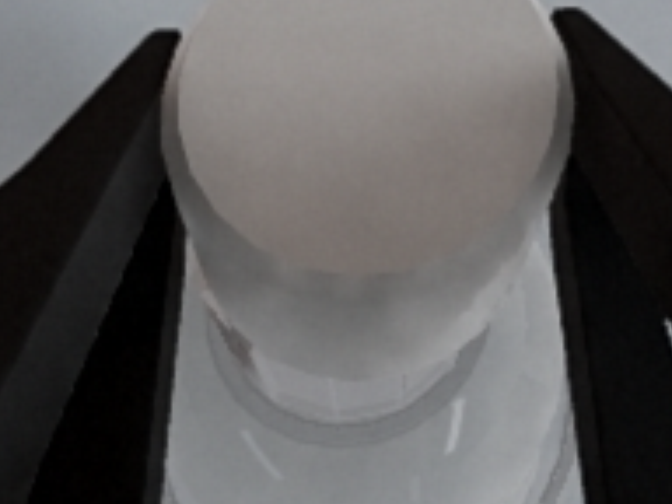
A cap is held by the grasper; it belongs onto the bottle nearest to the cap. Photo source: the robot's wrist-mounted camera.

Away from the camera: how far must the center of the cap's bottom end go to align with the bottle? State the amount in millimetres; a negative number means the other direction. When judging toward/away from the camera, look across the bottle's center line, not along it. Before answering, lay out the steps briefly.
Leading end at (365, 209), bottle at (339, 233)
Gap along the axis ≈ 2.3 mm
Pushed straight on, it lands at (365, 217)
Its miss has a component of 14.2 px away from the camera
Scale that way ≈ 8.61 px/mm
Offset = 14.2 / 8.61 = 1.6 mm
Final answer: -1.6
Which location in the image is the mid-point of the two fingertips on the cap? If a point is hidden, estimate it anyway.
(365, 69)
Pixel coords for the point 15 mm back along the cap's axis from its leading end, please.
(366, 155)
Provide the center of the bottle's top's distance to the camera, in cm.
12.6 cm
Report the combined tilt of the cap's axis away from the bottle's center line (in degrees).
1
